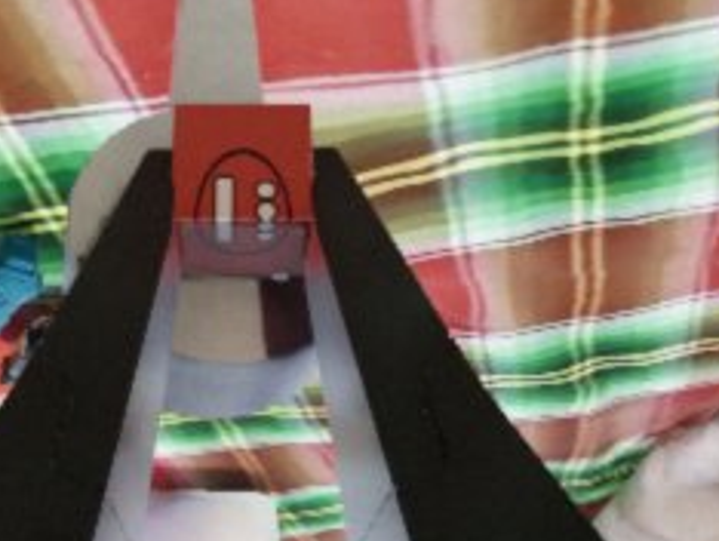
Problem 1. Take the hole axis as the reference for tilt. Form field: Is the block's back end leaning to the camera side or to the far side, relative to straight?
The back end leans 10° to the camera side.
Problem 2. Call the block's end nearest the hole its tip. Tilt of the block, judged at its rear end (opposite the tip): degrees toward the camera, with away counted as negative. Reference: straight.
10°
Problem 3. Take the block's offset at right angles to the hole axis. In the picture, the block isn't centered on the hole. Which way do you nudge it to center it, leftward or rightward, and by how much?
Leftward, 2.3 mm
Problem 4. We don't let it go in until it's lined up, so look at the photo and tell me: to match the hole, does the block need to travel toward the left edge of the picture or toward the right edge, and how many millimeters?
Toward the left edge, 2.3 mm
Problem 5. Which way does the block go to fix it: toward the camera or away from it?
Away from the camera, 1.9 mm.
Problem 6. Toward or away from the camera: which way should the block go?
Away from the camera
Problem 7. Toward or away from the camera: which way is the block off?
Toward the camera
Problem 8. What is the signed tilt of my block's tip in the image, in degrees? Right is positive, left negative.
7°
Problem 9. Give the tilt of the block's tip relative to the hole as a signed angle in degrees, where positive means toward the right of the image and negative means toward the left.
+7°
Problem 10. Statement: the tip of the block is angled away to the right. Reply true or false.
true
